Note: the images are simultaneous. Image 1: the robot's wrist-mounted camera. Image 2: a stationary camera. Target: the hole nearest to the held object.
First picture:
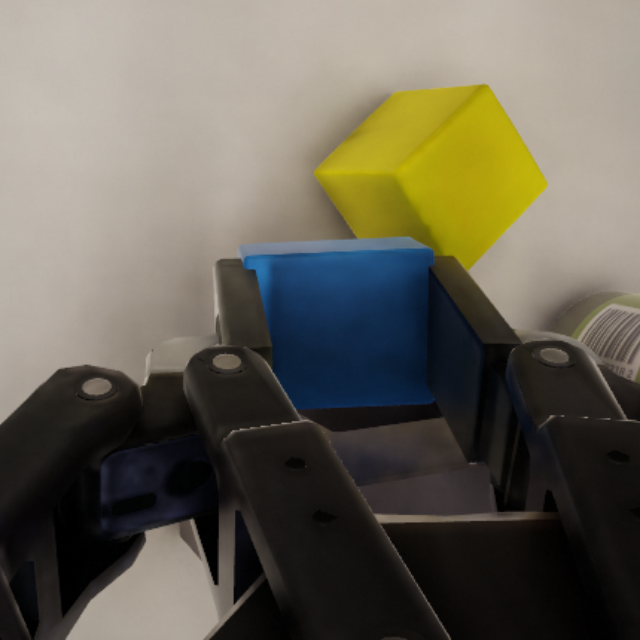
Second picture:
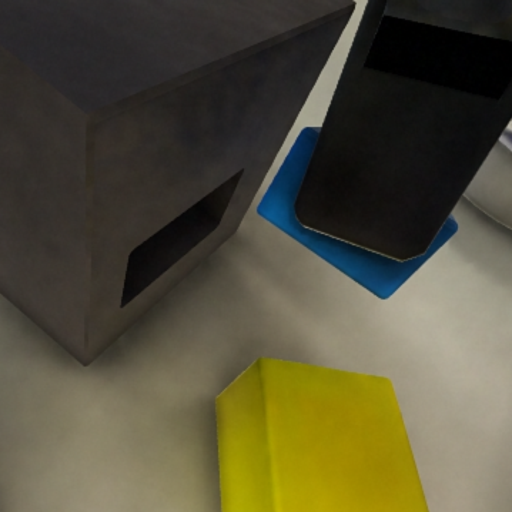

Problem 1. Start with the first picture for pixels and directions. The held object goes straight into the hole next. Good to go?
Not yet. Tilt the held object's rear end 3.7° away from the viewer, pivoting on its leading end. Turn it 19.4° anticlockwise, as seen from its rear end. Shift the held object 11 mm to the right and 25 mm away from the viewer. Then push it straight in.

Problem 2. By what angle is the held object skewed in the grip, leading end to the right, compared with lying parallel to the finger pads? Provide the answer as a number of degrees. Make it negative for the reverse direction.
1.8
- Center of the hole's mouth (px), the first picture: [389, 409]
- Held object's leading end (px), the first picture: [334, 395]
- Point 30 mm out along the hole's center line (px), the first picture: [387, 273]
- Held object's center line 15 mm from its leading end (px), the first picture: [332, 320]
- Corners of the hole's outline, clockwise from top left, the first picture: [290, 408], [436, 389], [490, 410], [334, 433]
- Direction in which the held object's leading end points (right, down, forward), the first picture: [0.04, 0.99, 0.12]
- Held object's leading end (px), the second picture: [298, 163]
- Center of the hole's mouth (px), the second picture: [183, 236]
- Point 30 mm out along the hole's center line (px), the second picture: [290, 323]
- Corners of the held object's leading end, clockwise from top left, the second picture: [303, 123], [335, 124], [295, 188], [252, 212]
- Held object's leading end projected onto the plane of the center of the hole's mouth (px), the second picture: [264, 137]
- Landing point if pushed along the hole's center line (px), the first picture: [335, 443]

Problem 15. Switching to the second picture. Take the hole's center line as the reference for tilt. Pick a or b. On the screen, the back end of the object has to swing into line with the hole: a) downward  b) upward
a

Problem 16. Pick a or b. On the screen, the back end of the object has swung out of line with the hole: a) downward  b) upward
b
